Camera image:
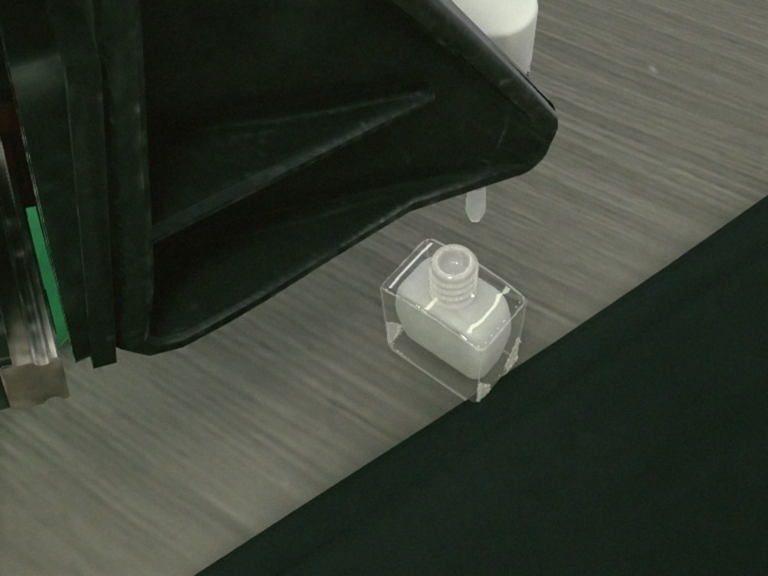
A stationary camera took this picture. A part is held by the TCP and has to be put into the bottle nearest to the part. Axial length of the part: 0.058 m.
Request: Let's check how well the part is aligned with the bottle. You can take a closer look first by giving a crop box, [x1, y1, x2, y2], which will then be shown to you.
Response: [400, 170, 550, 320]
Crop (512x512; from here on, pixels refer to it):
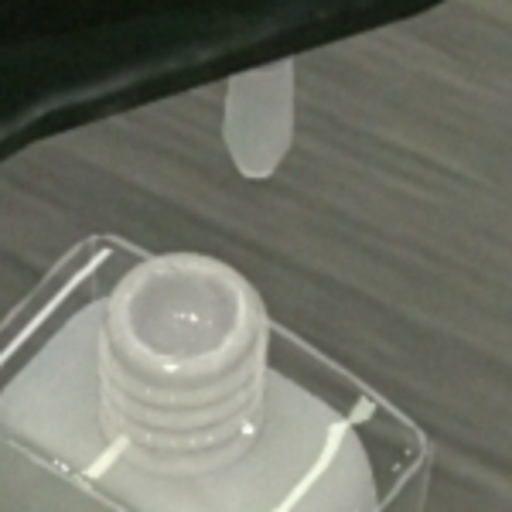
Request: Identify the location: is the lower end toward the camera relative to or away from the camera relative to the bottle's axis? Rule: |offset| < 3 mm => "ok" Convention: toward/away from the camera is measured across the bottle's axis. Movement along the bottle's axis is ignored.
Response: ok
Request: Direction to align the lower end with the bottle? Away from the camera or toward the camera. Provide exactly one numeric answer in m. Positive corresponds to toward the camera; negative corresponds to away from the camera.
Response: -0.0016
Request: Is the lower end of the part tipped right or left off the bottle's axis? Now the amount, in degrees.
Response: 1° left
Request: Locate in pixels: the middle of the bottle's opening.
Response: [183, 310]
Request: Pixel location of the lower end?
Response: [255, 165]
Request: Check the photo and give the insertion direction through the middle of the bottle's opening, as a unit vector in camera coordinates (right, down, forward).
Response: [0.05, 0.56, 0.83]
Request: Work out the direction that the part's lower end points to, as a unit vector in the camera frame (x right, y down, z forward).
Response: [0.04, 0.55, 0.84]
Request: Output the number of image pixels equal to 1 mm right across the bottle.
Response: 14.6
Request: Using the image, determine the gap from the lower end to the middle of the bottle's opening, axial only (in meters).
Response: 0.0183
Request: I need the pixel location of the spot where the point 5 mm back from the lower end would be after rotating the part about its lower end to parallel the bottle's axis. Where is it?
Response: [257, 115]
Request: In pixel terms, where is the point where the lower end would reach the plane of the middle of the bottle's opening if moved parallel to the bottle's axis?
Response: [247, 330]
